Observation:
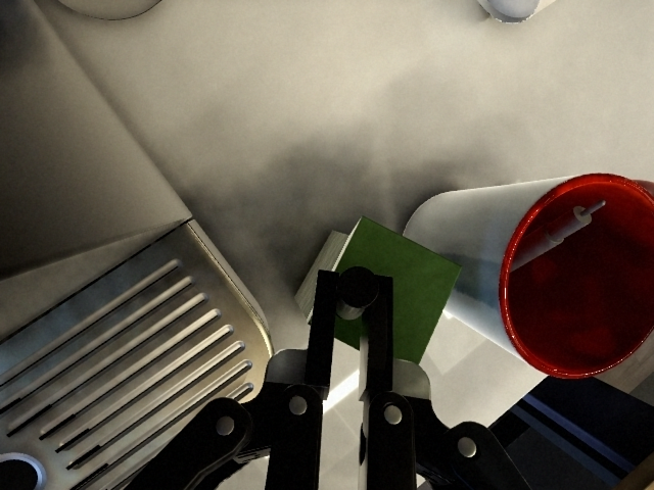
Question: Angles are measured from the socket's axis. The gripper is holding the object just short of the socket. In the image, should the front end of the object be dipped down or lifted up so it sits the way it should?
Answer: up
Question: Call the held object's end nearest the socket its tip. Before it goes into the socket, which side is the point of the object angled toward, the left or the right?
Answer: It's angled toward the right.
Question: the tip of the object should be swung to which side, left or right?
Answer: left
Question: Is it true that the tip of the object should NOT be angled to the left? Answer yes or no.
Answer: no
